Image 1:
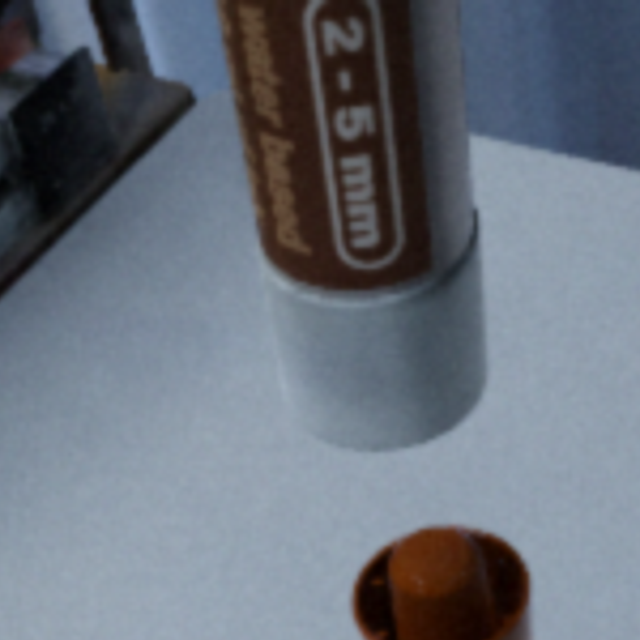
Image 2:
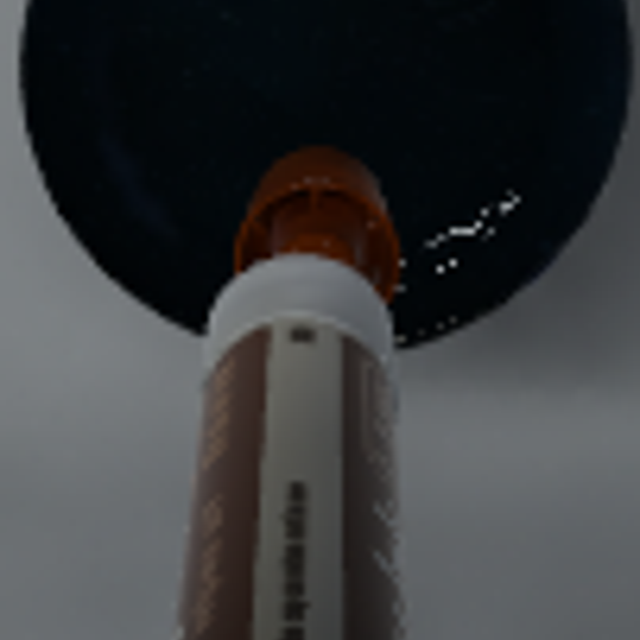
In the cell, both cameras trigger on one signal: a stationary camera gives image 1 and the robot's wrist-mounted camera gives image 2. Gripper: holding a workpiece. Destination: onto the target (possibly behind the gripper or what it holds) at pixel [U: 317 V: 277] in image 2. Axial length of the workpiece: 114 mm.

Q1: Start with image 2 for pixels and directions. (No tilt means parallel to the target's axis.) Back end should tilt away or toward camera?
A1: toward
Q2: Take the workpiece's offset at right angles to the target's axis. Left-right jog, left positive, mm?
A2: -2 mm
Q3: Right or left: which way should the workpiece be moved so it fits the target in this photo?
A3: right
